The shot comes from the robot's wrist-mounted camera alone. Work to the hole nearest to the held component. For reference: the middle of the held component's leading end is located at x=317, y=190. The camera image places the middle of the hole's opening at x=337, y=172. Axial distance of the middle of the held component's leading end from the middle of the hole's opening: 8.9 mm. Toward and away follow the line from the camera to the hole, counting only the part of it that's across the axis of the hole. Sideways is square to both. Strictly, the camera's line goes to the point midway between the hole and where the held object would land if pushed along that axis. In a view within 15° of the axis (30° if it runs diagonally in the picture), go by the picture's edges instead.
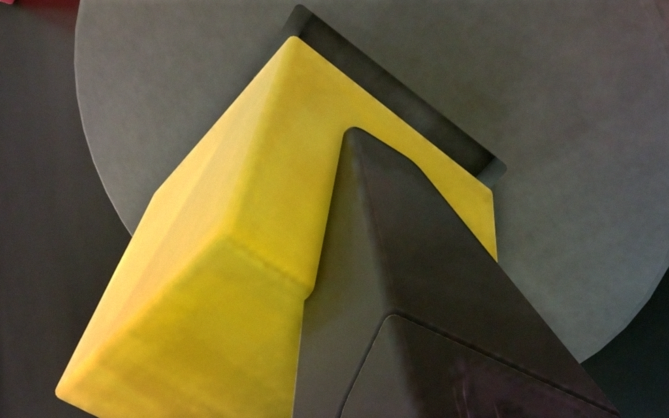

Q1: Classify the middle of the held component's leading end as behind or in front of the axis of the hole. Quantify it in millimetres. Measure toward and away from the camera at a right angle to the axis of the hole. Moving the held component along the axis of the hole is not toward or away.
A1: in front, 2 mm

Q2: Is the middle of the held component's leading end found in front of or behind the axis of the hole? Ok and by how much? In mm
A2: in front, 2 mm

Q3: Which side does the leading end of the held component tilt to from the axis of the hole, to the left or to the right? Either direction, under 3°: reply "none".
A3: left

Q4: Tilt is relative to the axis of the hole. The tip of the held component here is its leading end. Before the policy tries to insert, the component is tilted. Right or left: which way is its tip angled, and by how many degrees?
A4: Left, 16 degrees

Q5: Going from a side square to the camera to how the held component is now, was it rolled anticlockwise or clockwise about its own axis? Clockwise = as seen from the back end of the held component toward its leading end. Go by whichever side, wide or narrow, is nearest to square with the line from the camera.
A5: clockwise

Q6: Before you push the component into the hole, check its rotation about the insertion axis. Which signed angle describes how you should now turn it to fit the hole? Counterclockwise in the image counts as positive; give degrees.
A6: +9°

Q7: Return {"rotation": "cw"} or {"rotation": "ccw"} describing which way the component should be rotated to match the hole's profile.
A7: {"rotation": "ccw"}

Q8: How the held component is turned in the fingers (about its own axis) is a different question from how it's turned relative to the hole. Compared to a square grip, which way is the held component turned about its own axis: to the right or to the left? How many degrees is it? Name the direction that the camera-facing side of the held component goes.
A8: left, 1°

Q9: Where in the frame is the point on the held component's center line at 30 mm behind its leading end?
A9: x=278, y=367

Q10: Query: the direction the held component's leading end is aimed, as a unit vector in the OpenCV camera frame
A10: [0.12, -0.66, 0.74]

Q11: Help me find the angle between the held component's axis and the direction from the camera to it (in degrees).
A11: 41°

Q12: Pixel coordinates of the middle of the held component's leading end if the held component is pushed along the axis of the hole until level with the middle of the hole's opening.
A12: x=340, y=161

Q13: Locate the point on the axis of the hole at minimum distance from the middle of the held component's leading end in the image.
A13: x=315, y=202
